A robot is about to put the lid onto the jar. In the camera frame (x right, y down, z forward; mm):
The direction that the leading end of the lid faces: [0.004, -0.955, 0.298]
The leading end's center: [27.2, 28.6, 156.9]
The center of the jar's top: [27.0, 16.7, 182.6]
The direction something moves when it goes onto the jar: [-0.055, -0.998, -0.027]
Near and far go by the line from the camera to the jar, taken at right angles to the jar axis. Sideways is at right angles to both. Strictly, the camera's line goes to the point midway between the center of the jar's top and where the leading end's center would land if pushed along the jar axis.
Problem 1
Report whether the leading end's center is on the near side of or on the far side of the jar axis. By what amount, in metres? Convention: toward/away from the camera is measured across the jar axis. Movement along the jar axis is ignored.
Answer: Near side, 0.026 m

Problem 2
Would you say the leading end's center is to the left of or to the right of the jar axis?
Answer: Right

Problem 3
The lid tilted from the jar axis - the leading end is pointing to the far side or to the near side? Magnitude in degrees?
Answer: Far side, 19.2 degrees
